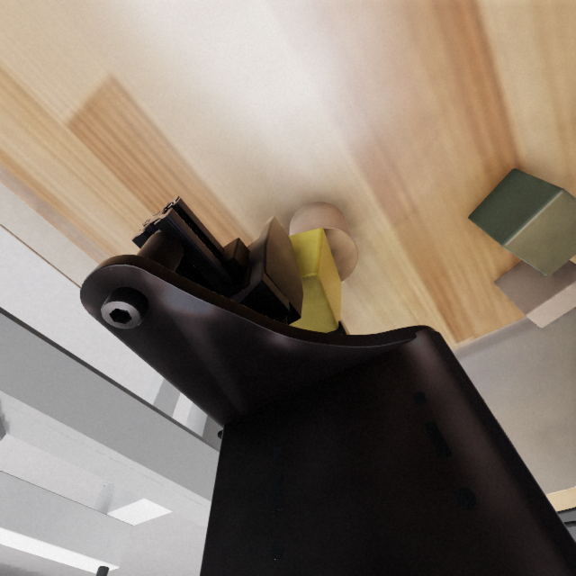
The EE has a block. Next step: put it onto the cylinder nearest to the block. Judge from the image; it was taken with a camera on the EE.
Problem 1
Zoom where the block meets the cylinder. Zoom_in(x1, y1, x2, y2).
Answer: zoom_in(210, 170, 390, 350)
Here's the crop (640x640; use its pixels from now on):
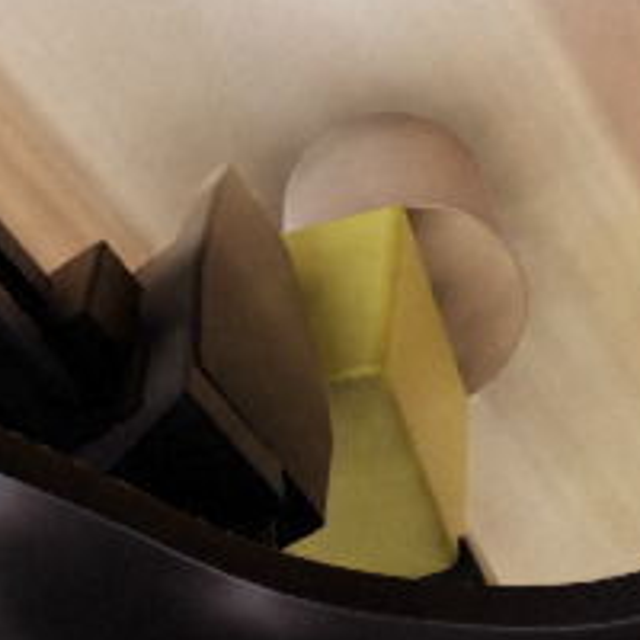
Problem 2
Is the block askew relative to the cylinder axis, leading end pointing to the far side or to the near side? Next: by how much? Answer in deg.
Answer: 4° to the near side
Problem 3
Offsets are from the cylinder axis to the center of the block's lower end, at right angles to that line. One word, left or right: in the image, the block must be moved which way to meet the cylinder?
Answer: right
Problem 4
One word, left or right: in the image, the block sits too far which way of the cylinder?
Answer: left
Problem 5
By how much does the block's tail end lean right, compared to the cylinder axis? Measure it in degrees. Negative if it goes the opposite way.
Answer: -10
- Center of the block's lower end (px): [312, 334]
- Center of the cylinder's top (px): [407, 318]
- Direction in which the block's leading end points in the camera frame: [0.14, -0.64, 0.75]
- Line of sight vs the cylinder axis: 30°
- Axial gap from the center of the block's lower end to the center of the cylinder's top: 3.6 mm
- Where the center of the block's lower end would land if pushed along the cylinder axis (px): [311, 319]
